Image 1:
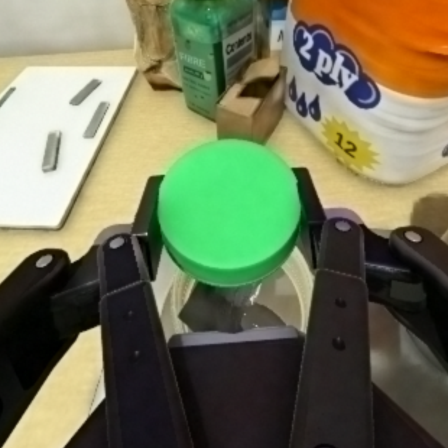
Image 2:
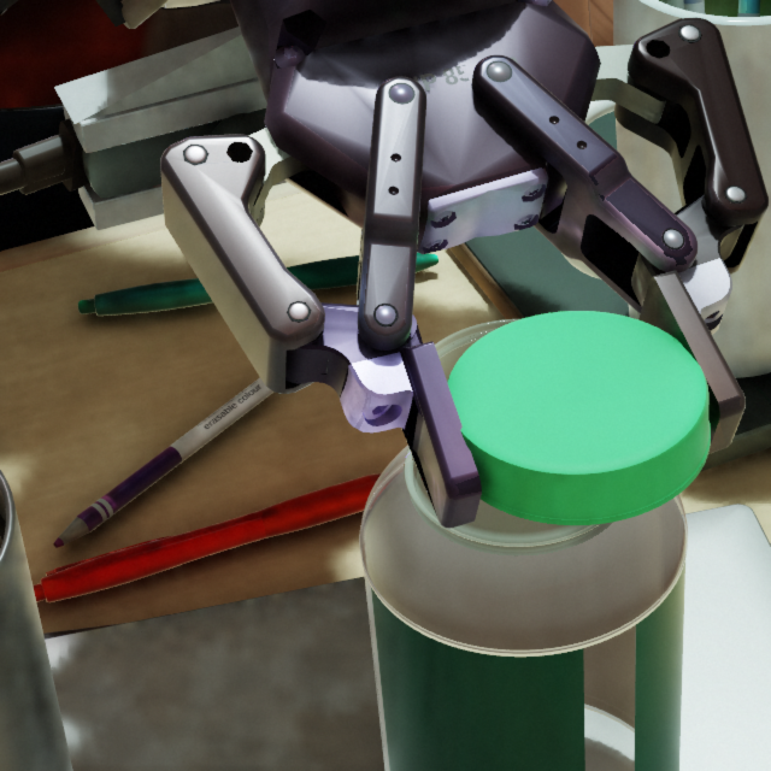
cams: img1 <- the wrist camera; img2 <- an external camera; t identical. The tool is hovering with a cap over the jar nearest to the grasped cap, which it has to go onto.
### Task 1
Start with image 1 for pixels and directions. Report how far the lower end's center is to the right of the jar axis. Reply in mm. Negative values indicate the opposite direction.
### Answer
-3.7
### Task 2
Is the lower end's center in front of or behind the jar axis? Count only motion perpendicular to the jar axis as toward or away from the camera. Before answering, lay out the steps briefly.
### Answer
Image 1: lower end at [230, 210], jar at [243, 284]
Image 2: lower end at [576, 435], jar at [517, 385]
Let g be the gap along the axis, d the offset away from image 1's camera, and s the offset to the right in image 1
s ≈ -3.7 mm
In image 1 it looks 27.2 mm out along the axis: 0.32 g + 0.95 d + 0.04 s = 27.2
In image 2 it looks -11.6 mm out along the axis: 0.77 g - 0.6 d - 0.22 s = -11.6
Solving: g = 5.0 mm, d = 27.1 mm
Answer: Behind
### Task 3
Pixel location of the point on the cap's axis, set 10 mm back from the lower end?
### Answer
[229, 197]
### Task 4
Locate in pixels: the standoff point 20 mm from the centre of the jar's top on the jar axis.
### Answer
[242, 261]
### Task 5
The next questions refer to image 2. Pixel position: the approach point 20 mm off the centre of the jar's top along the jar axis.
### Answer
[514, 317]
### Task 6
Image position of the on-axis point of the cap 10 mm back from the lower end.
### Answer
[575, 400]
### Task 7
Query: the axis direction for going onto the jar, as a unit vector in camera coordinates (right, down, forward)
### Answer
[0.07, 0.77, 0.63]
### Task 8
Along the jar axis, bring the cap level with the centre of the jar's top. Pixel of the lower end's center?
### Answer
[576, 451]
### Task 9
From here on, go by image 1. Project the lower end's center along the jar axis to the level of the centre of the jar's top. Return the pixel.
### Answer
[230, 216]
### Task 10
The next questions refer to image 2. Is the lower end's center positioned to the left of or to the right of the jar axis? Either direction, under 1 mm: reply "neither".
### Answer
Right
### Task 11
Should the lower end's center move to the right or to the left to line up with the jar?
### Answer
Left
